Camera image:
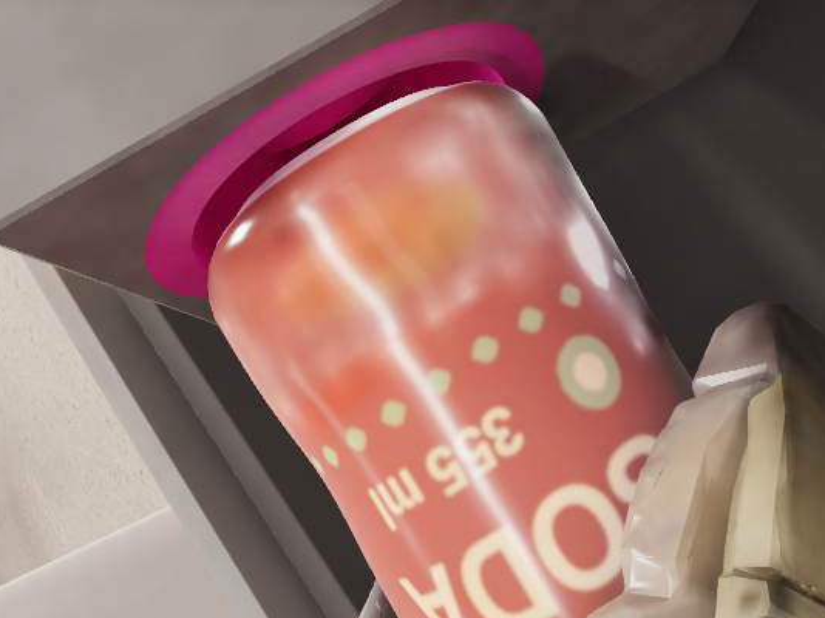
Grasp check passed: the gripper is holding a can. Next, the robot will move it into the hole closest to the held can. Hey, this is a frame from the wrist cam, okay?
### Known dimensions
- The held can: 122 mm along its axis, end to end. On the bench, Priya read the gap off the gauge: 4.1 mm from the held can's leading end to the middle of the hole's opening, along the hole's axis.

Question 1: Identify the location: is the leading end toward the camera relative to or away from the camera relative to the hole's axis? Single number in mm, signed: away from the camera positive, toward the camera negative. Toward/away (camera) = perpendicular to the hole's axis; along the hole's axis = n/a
-10.6
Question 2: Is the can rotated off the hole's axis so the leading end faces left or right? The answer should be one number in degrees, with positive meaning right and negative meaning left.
-1.5
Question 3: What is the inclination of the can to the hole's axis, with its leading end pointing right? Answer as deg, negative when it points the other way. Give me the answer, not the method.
-1.5
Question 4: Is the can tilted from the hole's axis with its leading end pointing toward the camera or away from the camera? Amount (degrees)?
Toward, 0.3°
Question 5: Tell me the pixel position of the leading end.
[358, 182]
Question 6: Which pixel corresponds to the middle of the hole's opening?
[357, 184]
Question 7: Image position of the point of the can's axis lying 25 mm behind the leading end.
[430, 301]
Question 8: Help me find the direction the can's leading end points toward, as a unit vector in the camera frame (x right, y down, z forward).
[-0.52, -0.85, 0.08]
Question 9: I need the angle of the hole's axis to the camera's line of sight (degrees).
68.3°
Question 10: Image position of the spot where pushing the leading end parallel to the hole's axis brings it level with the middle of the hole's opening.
[347, 163]
